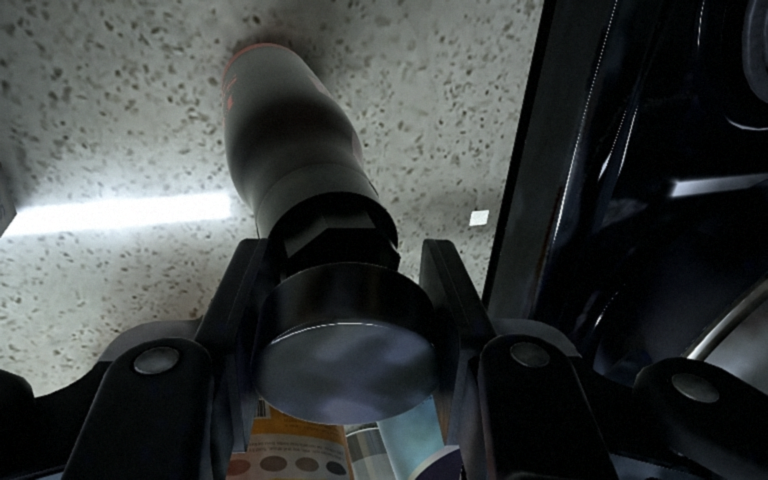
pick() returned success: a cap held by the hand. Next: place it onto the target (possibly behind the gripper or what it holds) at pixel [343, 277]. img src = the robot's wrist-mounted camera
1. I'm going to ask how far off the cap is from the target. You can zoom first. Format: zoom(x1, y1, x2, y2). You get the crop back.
zoom(190, 150, 450, 410)
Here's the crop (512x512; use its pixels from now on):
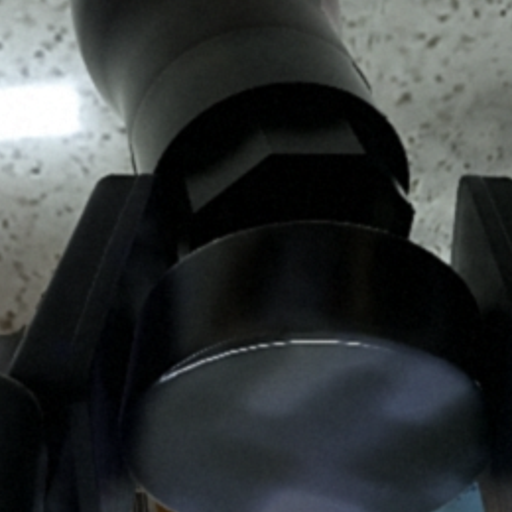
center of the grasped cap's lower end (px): (311, 338)
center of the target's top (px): (301, 251)
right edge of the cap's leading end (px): (480, 309)
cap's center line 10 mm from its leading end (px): (311, 429)
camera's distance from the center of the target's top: 10.4 cm
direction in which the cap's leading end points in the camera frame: [-0.06, -0.66, 0.75]
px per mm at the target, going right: 8.9
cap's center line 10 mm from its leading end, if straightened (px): (339, 414)
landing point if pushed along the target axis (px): (274, 236)

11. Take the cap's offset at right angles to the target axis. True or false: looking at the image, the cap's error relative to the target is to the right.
False

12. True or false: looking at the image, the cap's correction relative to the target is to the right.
True

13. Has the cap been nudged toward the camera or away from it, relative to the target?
Toward it

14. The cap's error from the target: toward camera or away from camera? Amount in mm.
Toward camera, 3.3 mm.

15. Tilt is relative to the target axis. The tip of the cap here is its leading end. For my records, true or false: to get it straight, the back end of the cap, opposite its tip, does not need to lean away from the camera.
True

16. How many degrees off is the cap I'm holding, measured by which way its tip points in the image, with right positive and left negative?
16°
